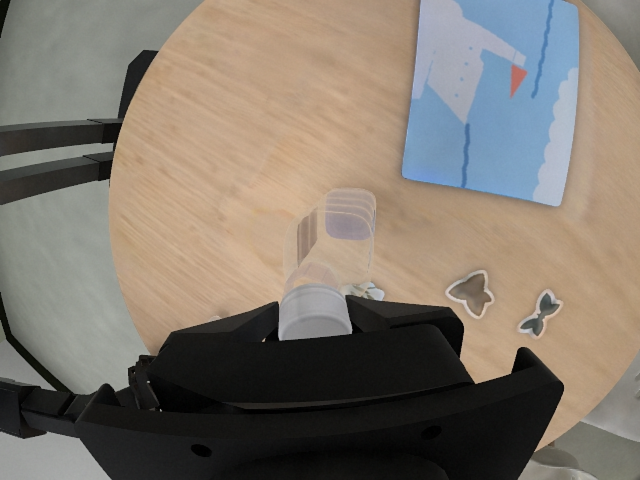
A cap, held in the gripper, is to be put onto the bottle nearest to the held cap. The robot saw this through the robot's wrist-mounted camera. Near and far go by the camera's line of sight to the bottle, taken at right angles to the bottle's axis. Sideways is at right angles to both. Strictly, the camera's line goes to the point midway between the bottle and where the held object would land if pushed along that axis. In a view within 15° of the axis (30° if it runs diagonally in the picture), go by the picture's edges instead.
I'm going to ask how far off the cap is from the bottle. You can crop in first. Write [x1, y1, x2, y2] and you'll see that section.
[260, 240, 370, 350]
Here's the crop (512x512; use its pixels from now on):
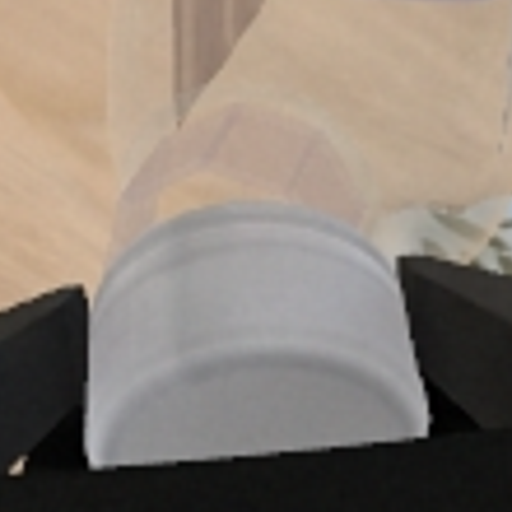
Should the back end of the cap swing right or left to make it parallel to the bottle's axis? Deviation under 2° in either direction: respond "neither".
left
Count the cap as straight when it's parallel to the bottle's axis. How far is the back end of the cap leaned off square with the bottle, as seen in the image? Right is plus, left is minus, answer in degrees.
21°
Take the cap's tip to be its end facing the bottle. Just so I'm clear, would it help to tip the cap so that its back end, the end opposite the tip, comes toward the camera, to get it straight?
Yes
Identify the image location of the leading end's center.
[246, 305]
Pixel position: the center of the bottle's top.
[219, 273]
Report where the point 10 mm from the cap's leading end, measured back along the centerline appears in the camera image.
[252, 375]
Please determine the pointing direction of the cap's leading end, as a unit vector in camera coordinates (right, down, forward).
[-0.08, -0.54, 0.84]
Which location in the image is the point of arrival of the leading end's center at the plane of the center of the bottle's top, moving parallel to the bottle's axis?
[258, 279]
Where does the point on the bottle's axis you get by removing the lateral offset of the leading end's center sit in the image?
[205, 299]
